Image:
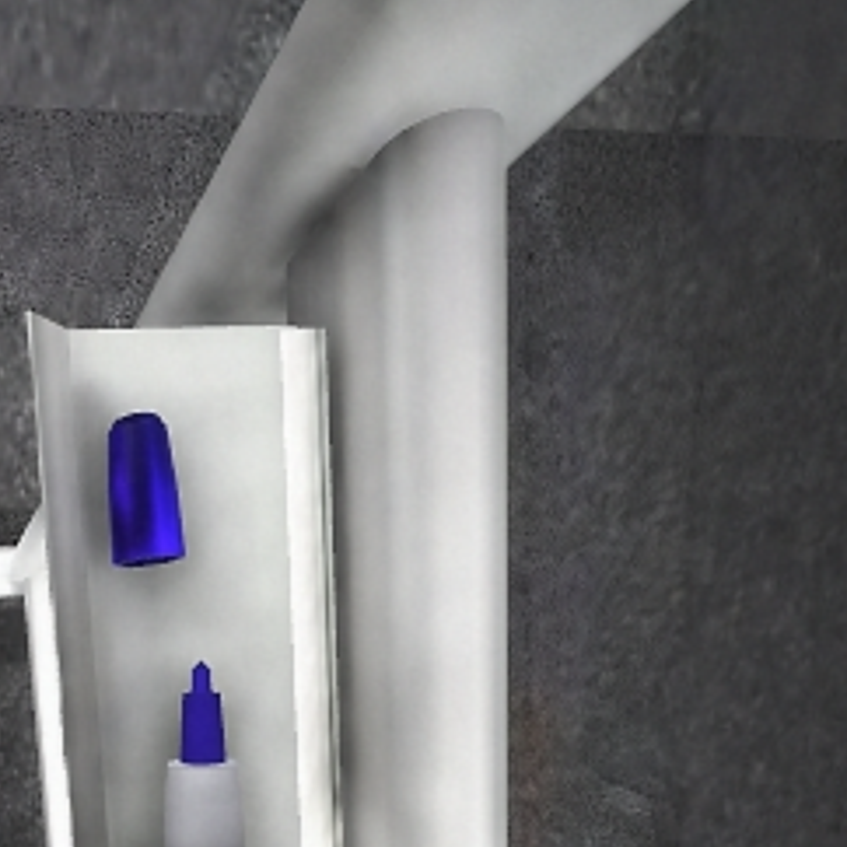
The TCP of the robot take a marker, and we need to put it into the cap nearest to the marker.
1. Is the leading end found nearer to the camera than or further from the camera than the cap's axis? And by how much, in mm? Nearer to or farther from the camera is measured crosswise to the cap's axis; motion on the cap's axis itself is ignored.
Can't tell exactly from this view: somewhere between 6.0 mm nearer and 18.0 mm further. A closer look or another angle would help.
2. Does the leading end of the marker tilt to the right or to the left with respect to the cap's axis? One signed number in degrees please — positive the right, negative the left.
4
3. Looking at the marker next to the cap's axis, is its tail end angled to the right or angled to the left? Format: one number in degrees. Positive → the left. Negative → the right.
4
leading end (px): (200, 660)
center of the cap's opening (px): (149, 561)
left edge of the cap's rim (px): (121, 565)
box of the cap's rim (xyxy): [121, 556, 177, 566]
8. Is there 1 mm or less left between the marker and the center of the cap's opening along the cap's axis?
no
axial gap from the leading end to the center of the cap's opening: 21.6 mm
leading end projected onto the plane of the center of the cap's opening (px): (191, 556)
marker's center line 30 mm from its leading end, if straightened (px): (212, 797)
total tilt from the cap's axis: 4°
